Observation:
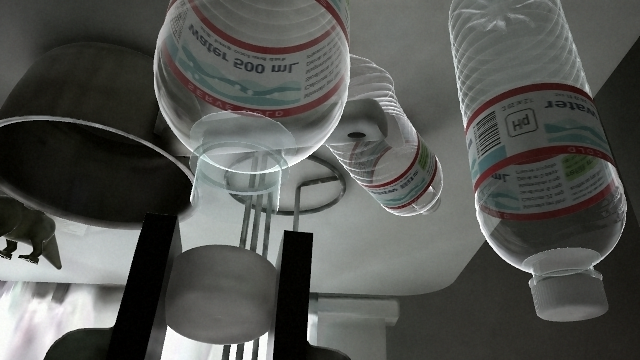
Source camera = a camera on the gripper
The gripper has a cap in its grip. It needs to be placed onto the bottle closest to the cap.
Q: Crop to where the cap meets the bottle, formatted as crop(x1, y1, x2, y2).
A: crop(130, 50, 440, 360)
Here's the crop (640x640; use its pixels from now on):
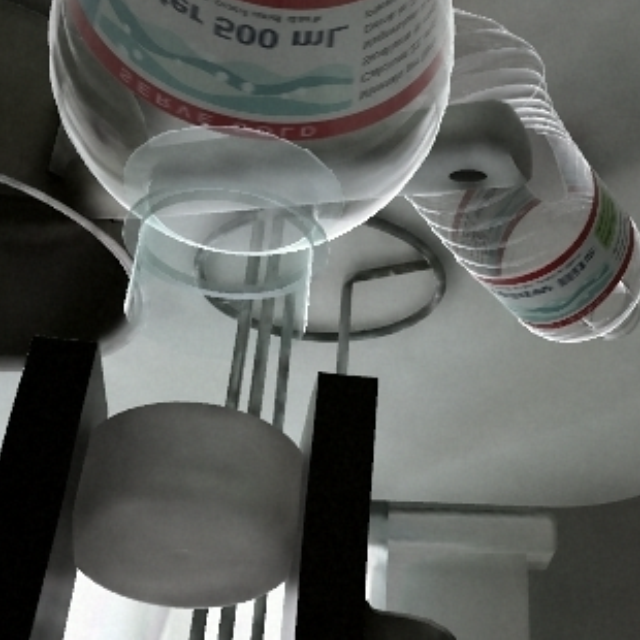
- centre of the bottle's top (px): (226, 250)
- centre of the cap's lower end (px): (195, 472)
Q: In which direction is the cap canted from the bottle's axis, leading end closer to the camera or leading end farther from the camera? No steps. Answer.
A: farther
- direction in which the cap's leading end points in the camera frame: [-0.01, -0.69, 0.72]
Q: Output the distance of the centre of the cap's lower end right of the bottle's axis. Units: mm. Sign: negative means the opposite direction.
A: 0.1
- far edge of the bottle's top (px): (219, 299)
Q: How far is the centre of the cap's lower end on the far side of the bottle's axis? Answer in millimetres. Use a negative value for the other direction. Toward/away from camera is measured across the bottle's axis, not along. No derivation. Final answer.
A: 0.0
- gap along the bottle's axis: 32.1 mm
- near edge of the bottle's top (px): (235, 191)
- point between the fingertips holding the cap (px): (207, 387)
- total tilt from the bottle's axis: 15°
